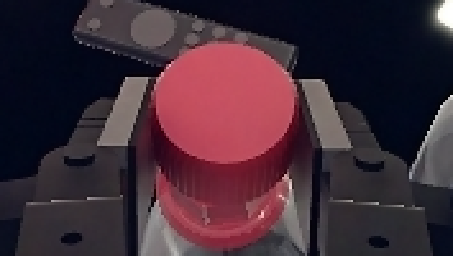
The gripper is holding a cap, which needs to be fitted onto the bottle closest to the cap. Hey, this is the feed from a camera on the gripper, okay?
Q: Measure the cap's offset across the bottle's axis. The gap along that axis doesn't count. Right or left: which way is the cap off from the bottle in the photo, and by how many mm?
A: Right, 1.9 mm
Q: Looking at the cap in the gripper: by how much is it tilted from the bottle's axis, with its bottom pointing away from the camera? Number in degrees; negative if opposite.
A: -3
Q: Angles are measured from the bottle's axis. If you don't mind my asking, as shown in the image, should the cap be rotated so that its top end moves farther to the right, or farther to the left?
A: Its top end should move 5° farther to the left.
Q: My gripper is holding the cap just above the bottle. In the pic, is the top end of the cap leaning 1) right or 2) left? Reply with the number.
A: 1
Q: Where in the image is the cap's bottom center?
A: (224, 137)
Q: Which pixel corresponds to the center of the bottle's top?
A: (217, 153)
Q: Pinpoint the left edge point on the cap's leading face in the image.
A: (152, 147)
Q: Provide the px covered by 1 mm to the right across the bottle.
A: 4.6
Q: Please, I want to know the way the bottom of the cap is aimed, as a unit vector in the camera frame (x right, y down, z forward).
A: [-0.02, 0.61, 0.79]
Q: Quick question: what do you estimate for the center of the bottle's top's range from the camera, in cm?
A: 16.1 cm
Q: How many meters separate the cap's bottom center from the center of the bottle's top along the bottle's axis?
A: 0.0066 m
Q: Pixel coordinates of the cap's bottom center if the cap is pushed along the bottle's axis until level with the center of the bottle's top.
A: (226, 150)
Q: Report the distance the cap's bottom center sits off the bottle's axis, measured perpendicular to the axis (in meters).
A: 0.0020 m
